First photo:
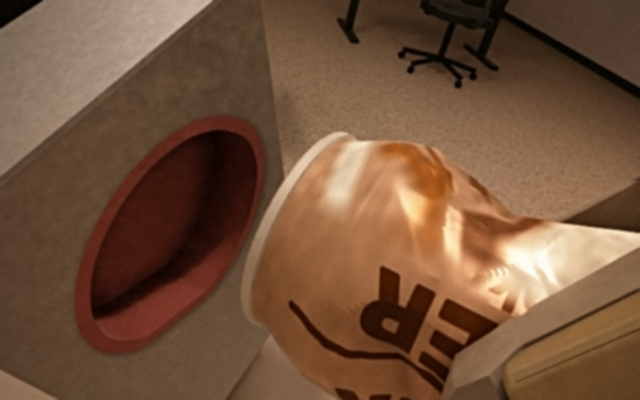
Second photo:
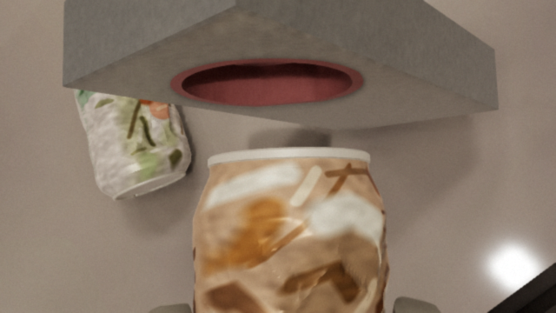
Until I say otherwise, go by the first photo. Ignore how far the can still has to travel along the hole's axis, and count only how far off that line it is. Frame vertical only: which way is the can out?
Toward the top
